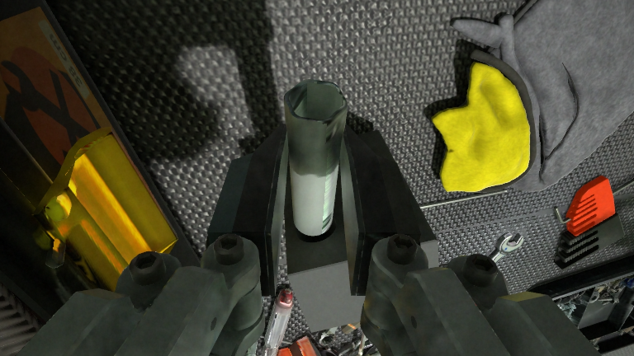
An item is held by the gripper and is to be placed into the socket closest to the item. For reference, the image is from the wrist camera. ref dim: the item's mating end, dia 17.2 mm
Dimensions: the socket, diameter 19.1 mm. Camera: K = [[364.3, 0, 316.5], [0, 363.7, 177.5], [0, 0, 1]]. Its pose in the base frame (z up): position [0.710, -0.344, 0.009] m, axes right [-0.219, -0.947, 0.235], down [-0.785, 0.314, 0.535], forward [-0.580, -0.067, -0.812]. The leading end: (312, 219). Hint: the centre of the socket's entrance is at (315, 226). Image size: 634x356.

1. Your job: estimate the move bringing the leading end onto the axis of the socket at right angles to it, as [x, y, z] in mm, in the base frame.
[0.0, -0.2, -0.4]

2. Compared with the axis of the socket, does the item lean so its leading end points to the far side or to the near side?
far side

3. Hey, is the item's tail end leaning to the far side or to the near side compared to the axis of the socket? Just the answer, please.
near side

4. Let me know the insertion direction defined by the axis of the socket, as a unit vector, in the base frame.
[-1.00, 0.00, 0.00]

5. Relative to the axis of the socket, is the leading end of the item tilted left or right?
left

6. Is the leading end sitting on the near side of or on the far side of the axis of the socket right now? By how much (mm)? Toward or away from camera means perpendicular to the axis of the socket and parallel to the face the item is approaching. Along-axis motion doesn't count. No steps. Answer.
near side, 0.4 mm
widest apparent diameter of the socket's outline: 42 px
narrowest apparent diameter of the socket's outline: 29 px
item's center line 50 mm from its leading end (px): (314, 149)
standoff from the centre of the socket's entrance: 5.3 mm
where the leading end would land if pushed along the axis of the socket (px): (315, 227)
